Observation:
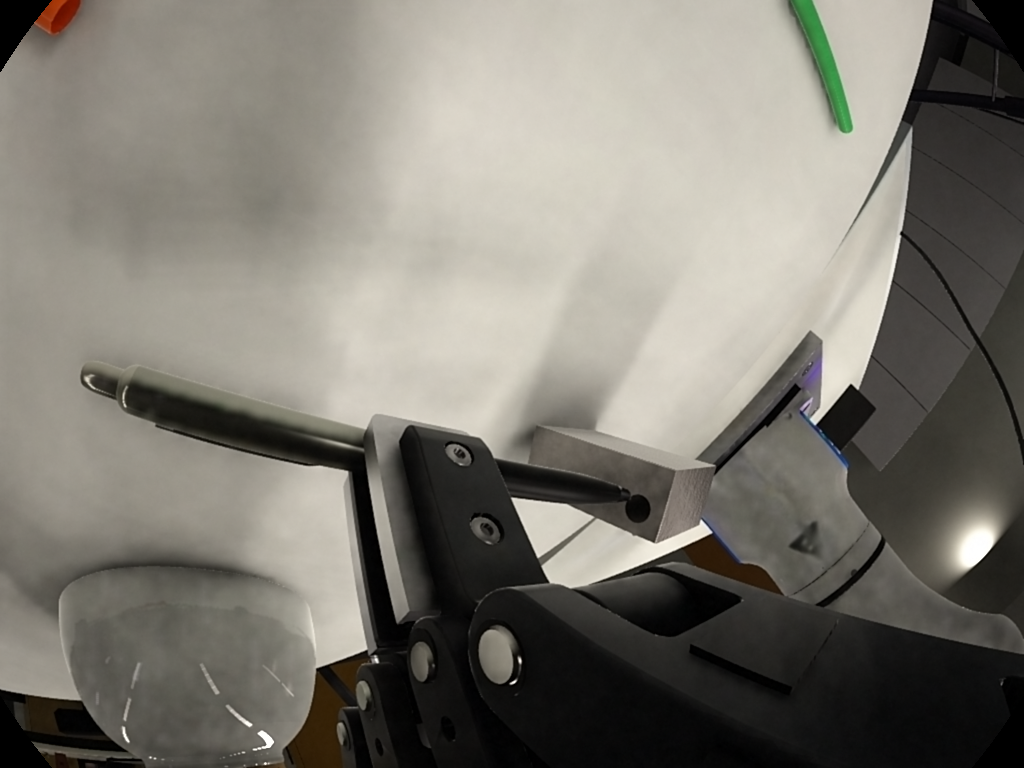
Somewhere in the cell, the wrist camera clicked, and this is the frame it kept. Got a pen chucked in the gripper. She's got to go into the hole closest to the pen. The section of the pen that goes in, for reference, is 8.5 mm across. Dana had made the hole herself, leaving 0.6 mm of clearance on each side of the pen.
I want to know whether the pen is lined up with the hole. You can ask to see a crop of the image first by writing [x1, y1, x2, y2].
[530, 420, 670, 560]
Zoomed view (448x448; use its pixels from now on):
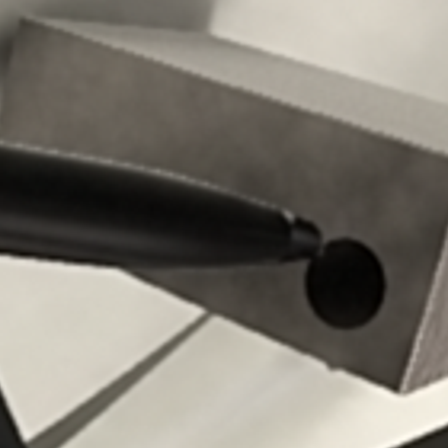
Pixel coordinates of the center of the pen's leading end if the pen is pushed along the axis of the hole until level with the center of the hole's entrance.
(365,231)
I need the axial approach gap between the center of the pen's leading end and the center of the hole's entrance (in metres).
0.0114 m
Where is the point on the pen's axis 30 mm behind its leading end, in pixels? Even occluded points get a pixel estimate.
(72,210)
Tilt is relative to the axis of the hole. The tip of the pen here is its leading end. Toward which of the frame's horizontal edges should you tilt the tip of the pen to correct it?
Toward the top edge
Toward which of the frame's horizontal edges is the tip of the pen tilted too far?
Toward the bottom edge
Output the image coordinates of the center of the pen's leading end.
(309,241)
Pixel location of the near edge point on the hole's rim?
(385,276)
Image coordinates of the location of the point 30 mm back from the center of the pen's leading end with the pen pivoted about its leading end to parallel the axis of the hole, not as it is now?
(109,270)
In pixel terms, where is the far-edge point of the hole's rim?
(305,291)
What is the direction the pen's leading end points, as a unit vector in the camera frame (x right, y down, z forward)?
[0.80, 0.26, 0.54]
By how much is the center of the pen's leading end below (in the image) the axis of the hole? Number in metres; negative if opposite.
-0.0049
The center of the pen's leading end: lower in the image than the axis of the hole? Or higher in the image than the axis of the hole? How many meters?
higher, 0.0049 m
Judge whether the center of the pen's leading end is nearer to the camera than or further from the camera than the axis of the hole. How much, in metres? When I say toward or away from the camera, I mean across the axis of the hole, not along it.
nearer, 0.0034 m
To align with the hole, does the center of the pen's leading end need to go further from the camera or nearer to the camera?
further
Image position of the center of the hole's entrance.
(344,284)
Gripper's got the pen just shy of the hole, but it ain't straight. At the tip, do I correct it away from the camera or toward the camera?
Away
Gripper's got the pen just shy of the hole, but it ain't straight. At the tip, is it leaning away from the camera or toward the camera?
Toward
